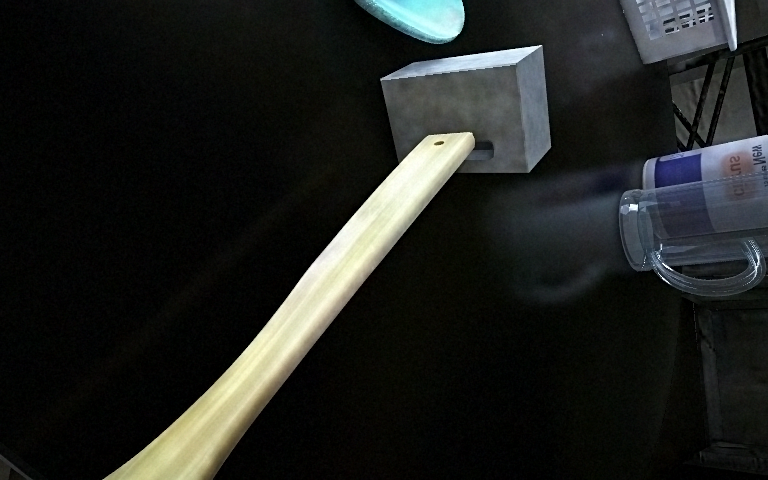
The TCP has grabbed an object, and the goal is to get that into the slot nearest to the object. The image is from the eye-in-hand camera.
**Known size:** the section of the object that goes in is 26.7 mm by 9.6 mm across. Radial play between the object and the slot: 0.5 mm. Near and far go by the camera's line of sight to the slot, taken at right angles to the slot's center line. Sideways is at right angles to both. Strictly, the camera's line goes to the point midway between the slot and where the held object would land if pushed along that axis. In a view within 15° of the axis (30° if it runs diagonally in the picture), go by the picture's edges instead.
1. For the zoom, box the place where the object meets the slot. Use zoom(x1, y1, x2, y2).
zoom(320, 80, 570, 330)
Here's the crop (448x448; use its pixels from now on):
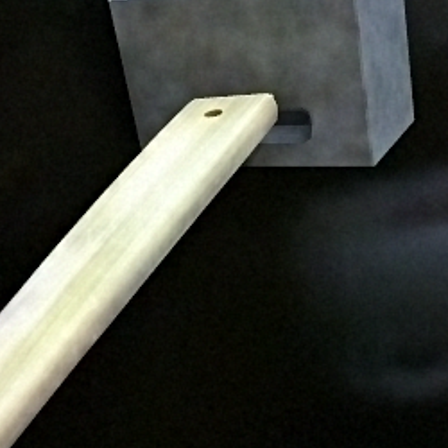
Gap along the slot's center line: 9.6 mm

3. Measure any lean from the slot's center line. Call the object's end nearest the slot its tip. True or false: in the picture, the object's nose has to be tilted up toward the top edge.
False
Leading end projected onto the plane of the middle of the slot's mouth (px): [249, 96]
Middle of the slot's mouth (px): [266, 125]
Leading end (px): [234, 108]

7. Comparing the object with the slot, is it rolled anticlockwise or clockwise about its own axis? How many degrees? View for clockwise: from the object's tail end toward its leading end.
0.6° anticlockwise
